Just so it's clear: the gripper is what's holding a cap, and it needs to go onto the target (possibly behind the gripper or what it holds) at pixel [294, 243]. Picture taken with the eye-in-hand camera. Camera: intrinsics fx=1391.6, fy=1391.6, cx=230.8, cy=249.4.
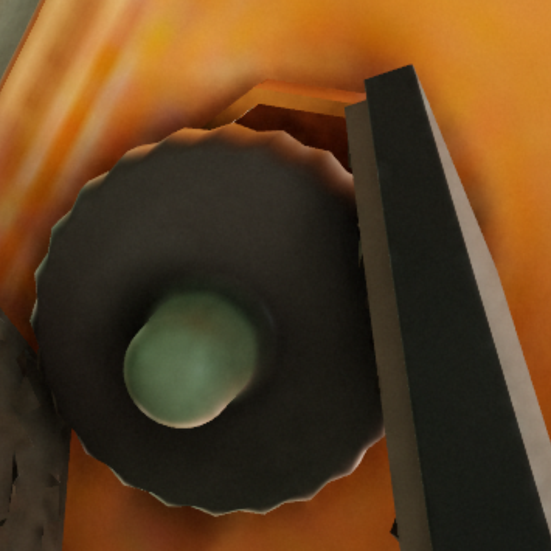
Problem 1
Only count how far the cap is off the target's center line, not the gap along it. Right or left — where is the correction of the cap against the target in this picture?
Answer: Right
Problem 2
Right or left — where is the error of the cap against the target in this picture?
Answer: Left
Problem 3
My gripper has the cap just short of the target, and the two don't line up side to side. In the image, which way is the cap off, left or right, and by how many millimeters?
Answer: Left, 5.1 mm
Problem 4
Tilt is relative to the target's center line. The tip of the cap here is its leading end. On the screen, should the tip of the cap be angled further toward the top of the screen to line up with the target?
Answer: Yes
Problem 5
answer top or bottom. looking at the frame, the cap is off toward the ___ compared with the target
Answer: bottom
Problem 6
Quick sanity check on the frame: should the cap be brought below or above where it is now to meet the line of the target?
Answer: Above
